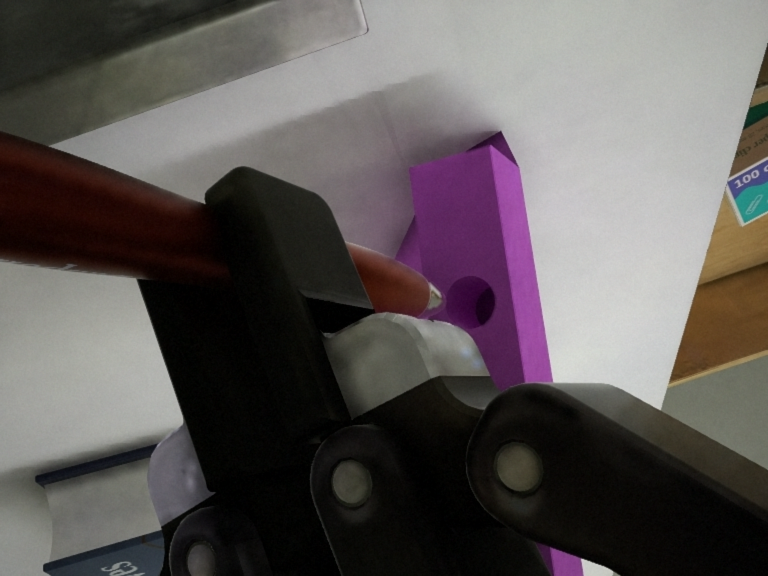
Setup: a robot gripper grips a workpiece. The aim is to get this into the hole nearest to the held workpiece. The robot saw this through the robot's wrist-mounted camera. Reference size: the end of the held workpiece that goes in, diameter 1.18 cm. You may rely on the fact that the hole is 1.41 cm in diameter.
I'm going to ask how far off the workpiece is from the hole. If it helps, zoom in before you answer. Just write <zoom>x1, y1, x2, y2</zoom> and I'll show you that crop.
<zoom>280, 130, 570, 420</zoom>
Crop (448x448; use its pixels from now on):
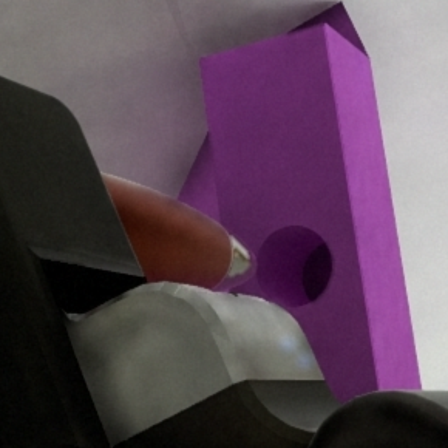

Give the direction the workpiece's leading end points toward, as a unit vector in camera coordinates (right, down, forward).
[0.47, 0.12, 0.88]

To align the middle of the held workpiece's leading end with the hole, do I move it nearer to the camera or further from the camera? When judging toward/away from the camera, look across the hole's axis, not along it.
further

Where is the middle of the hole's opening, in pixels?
x=293, y=266

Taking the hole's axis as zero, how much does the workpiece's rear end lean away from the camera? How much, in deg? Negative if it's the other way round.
1

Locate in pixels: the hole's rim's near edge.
x=331, y=274

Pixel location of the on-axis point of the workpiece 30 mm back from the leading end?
x=147, y=241

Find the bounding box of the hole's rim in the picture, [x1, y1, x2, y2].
[255, 225, 331, 307]

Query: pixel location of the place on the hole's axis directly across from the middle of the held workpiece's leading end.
x=215, y=247

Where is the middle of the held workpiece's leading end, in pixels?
x=246, y=266

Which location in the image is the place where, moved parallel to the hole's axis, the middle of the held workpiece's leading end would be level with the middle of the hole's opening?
x=321, y=282

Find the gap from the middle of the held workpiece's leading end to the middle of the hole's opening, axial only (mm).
32.1 mm

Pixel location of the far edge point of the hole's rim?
x=256, y=257

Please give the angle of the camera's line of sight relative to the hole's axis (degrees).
22°

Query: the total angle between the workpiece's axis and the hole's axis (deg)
1°
